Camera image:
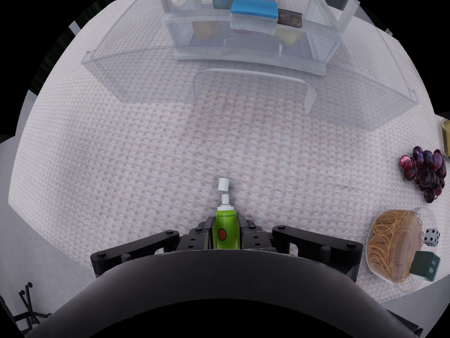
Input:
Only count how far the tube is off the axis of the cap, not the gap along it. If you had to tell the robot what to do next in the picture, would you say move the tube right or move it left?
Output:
I'd say move it left.

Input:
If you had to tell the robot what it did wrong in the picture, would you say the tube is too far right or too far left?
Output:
I'd say it's too far right.

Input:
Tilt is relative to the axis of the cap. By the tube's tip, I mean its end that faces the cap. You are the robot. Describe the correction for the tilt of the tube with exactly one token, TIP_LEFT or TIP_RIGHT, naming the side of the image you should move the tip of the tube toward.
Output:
TIP_RIGHT

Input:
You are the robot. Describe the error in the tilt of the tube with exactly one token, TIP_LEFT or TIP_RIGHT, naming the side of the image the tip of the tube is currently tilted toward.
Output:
TIP_LEFT
